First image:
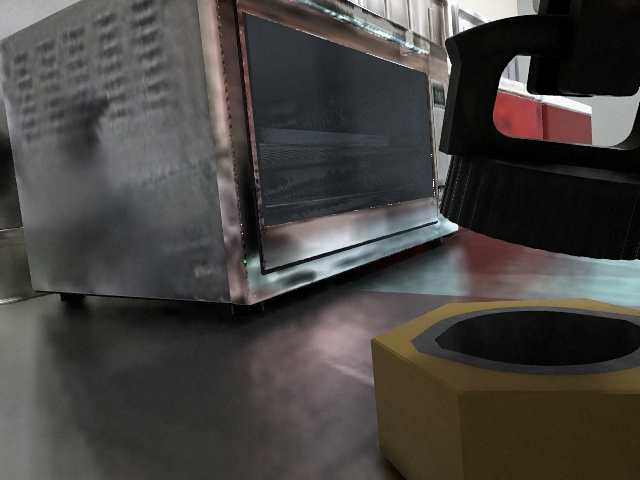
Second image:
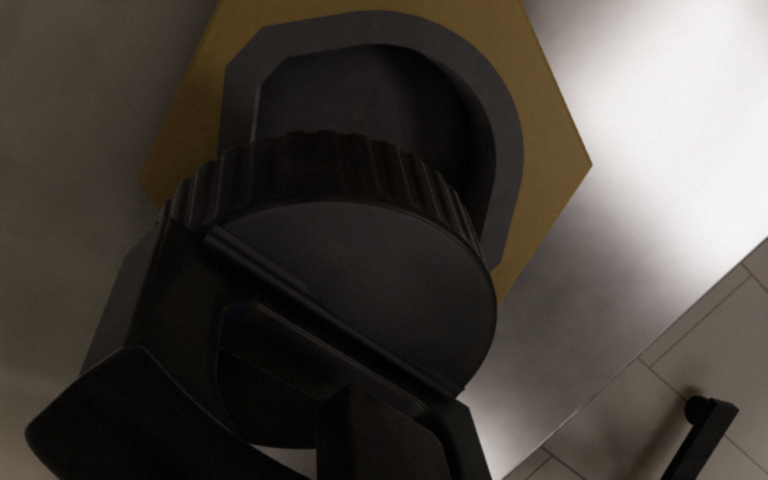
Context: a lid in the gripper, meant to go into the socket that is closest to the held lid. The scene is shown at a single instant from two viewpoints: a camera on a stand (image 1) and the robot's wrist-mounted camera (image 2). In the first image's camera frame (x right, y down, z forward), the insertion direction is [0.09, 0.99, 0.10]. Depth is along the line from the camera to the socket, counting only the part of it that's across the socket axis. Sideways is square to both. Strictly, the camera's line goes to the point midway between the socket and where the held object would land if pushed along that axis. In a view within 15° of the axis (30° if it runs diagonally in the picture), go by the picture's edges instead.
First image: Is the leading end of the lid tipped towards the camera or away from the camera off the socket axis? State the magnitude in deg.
5 degrees away
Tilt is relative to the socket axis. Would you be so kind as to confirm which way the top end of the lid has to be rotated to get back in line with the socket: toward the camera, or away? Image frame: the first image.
Away
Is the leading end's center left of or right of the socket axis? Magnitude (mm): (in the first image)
2.8 mm right
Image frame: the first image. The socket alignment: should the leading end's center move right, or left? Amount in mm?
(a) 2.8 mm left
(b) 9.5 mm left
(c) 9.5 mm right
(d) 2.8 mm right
a
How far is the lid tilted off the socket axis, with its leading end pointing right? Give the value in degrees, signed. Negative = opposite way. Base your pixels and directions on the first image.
-15
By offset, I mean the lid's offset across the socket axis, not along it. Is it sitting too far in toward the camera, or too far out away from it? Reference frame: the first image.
Too far in toward the camera
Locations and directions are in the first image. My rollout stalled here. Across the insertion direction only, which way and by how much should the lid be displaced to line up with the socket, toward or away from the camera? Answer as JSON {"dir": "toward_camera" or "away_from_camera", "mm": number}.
{"dir": "away_from_camera", "mm": 20.3}
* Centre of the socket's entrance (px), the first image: (536, 333)
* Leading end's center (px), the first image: (539, 227)
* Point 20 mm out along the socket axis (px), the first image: (534, 283)
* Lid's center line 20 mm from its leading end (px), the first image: (553, 170)
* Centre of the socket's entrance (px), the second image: (375, 173)
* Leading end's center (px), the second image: (317, 270)
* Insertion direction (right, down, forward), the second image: [-0.13, -0.36, 0.92]
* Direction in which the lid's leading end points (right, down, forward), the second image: [-0.13, -0.60, 0.79]
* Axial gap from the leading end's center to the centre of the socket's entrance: 43.7 mm
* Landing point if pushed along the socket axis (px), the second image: (313, 208)
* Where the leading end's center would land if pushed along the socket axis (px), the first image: (545, 350)
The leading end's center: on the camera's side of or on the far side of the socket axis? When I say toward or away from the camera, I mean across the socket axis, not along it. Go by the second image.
Far side
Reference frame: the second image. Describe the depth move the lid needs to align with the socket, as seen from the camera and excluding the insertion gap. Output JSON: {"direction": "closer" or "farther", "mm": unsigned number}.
{"direction": "closer", "mm": 5.5}
